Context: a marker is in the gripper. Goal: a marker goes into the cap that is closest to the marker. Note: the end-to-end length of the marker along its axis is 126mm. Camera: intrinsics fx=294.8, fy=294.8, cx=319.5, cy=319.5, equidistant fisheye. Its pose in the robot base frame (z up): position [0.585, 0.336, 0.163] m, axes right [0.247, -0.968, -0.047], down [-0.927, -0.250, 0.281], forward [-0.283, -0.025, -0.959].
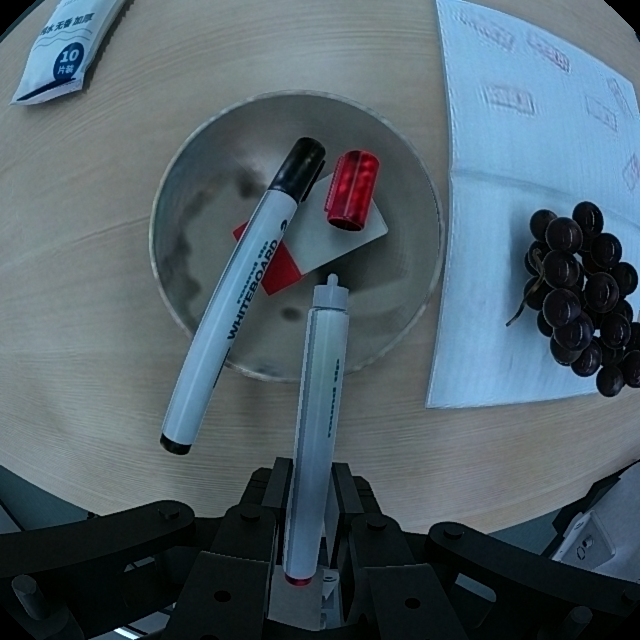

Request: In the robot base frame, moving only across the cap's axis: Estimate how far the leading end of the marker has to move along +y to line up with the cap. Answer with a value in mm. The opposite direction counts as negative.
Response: 0.0

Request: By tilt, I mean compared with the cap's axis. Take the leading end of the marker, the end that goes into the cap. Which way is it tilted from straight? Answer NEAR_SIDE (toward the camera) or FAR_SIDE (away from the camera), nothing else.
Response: FAR_SIDE

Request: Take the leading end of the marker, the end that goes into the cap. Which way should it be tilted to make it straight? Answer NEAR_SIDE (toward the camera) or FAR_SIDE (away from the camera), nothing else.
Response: NEAR_SIDE

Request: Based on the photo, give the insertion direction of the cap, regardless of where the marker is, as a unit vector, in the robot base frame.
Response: [0.97, 0.00, -0.24]

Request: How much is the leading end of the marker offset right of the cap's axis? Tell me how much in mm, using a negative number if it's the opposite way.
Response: +0.3

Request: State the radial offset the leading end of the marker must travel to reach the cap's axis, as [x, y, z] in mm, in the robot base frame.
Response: [-2.4, 0.0, -10.0]

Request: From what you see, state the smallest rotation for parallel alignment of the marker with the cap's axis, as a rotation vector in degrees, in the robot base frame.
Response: [-2, -6, -8]

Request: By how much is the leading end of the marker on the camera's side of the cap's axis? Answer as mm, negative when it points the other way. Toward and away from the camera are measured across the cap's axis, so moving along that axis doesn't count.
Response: +10.3

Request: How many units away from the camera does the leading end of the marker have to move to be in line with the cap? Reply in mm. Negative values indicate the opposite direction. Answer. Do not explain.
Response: +10.3

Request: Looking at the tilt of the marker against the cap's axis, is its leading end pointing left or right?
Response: Left

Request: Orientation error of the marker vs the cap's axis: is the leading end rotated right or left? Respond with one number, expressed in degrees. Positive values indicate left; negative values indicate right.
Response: +8

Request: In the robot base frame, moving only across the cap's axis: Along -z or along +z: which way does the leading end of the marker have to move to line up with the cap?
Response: -z
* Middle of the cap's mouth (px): (344,225)
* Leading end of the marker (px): (333,273)
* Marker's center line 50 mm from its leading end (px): (317,420)
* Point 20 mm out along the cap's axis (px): (331,275)
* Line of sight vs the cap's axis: 74°
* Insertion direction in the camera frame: [0.25, -0.97, -0.05]
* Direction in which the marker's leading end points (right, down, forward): [0.11, -0.99, 0.05]
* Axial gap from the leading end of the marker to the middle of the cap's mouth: 20.5 mm
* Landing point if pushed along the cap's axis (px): (347,217)
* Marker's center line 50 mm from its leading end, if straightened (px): (297,412)
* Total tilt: 10°
